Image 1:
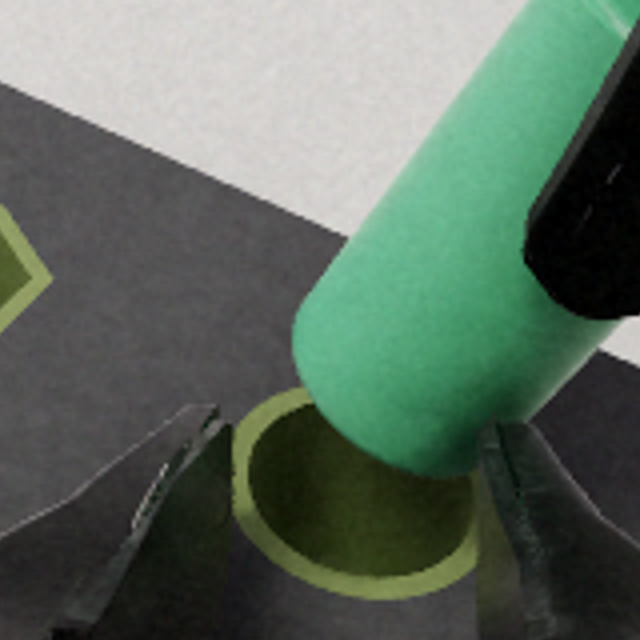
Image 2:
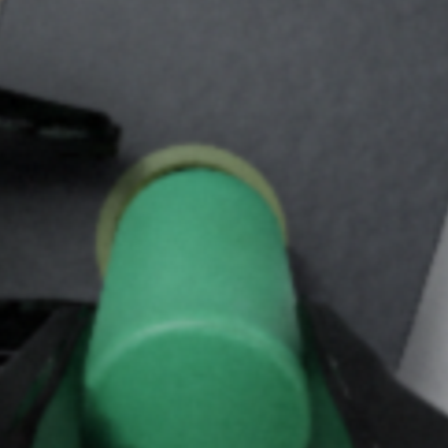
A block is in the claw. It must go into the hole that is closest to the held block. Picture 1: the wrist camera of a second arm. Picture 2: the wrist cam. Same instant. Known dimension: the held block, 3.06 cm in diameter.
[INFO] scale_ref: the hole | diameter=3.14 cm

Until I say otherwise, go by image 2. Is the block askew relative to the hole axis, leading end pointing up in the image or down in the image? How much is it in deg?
Up, 18°
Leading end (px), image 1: (395, 382)
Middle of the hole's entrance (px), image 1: (362, 484)
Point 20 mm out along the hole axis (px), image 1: (393, 383)
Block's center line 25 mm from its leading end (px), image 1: (503, 254)
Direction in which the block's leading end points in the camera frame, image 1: [-0.51, 0.64, 0.57]
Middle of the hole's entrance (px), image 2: (191, 242)
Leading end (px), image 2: (198, 249)
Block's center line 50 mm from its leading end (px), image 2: (196, 383)
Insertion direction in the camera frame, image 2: [0.03, 0.02, 1.00]
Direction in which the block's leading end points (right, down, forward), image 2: [0.03, -0.29, 0.96]
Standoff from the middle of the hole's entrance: 18.8 mm
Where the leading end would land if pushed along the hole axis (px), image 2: (199, 244)
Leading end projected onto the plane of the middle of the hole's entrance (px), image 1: (366, 476)
